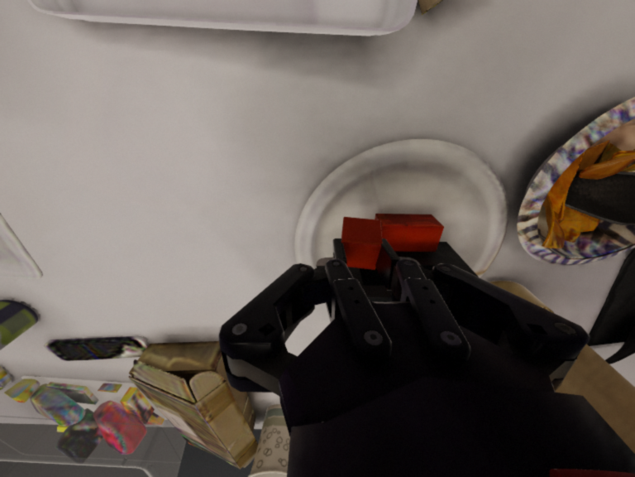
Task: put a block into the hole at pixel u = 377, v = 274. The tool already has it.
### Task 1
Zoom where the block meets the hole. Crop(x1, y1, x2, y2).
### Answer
crop(270, 190, 430, 350)
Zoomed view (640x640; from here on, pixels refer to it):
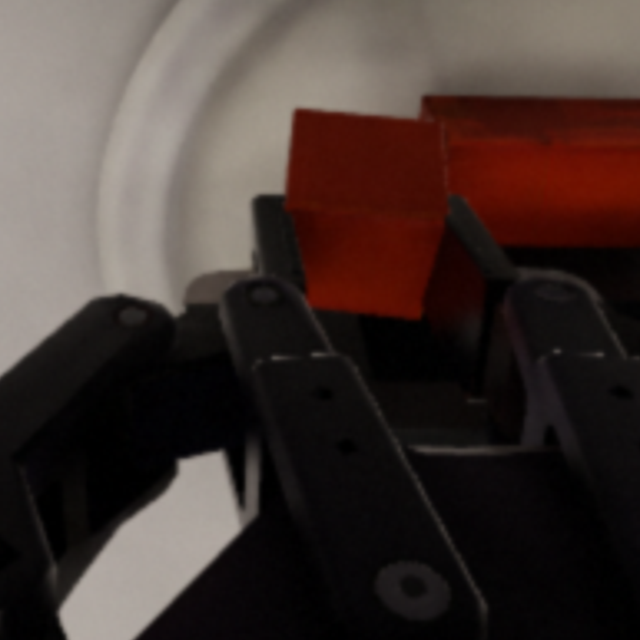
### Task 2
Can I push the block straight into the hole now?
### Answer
Not yet. Tilt the block's rear end 4° left and 15° to the far side, pivoting on its leading end. Roll it 7° counterclockwise, as seen from its rear end. Shift the block 1.95 cm right and 0.84 cm to the far side. Then slide it straight in.
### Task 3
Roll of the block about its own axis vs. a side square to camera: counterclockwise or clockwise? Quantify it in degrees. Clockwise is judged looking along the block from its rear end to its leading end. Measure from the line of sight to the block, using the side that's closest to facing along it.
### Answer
counterclockwise, 8°
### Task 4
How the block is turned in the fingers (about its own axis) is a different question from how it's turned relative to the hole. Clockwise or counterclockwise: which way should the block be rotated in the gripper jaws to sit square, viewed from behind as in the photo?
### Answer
Counterclockwise
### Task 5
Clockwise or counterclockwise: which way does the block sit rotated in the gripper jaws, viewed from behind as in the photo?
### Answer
Clockwise
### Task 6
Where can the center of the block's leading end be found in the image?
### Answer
[347, 259]
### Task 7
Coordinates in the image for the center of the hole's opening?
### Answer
[429, 337]
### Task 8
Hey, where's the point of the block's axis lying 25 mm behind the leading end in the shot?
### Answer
[364, 174]
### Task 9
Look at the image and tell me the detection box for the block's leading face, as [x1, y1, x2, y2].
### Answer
[273, 204, 420, 321]
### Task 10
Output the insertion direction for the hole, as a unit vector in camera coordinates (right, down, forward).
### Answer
[0.00, 0.86, 0.51]
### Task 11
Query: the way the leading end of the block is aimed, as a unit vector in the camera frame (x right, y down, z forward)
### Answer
[0.00, 0.69, 0.72]
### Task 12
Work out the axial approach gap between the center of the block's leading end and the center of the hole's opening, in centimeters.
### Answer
2.32 cm
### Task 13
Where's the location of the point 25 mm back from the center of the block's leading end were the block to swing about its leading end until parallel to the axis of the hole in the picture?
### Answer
[359, 153]
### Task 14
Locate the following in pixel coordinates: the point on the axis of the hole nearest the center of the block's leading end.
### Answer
[445, 252]
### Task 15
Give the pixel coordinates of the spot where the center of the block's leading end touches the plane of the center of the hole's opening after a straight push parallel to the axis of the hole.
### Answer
[337, 345]
